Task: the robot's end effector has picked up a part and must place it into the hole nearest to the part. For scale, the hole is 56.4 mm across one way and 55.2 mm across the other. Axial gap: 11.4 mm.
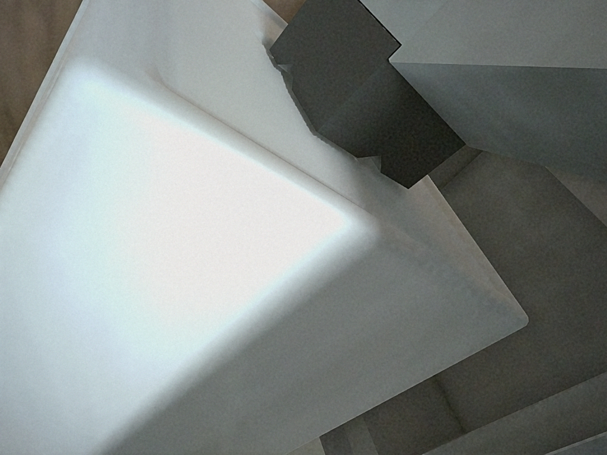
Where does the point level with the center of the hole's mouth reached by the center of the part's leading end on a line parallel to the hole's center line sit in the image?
(369, 277)
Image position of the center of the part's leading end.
(332, 275)
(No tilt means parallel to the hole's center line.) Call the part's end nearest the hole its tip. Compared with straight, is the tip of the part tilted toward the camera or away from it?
The tip is tilted 2° away from the camera.
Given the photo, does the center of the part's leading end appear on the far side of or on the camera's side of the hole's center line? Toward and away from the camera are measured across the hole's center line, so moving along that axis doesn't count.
far side
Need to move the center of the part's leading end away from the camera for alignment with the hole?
no
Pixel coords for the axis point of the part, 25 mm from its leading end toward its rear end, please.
(228, 233)
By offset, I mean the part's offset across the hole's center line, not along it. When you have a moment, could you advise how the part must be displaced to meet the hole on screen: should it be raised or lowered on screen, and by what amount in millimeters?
Raised, 1.9 mm
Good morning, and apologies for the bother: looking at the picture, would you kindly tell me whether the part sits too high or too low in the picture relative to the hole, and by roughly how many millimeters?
Too low, by 1.9 mm
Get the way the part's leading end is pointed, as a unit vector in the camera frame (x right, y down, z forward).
[0.70, 0.34, 0.62]
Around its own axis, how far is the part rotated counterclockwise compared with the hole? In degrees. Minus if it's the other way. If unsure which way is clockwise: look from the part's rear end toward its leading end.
0
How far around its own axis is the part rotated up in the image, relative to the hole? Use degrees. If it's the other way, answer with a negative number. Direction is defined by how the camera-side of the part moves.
0
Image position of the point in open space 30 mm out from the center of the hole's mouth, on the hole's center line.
(298, 261)
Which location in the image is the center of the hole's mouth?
(416, 271)
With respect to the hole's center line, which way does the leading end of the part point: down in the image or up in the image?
down
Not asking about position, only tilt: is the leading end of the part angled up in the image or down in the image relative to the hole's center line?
down
